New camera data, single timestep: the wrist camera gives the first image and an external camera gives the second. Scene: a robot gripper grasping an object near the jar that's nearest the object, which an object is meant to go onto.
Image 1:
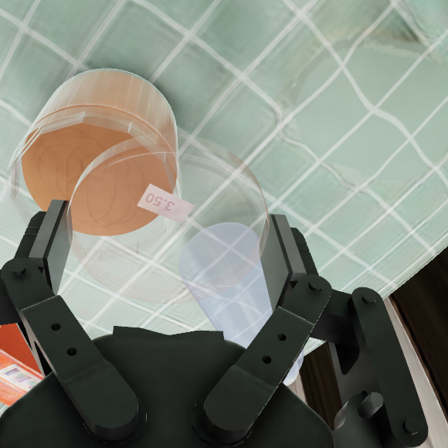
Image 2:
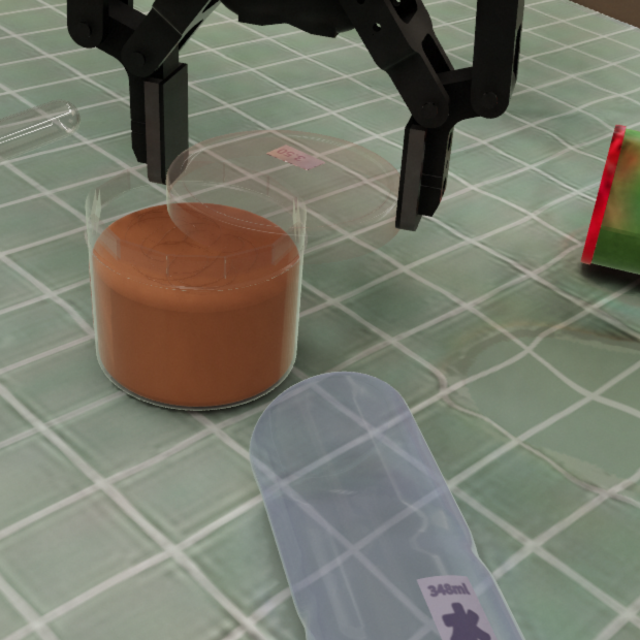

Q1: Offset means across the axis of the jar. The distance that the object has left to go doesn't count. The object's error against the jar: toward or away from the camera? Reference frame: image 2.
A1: Toward
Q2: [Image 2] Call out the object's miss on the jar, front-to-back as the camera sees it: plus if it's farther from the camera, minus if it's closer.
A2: -13 mm
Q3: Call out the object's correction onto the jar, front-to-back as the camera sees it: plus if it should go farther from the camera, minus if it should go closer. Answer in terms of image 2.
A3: +13 mm
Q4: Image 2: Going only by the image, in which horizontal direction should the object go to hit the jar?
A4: Leftward
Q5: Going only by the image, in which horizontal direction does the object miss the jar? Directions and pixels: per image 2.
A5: Rightward
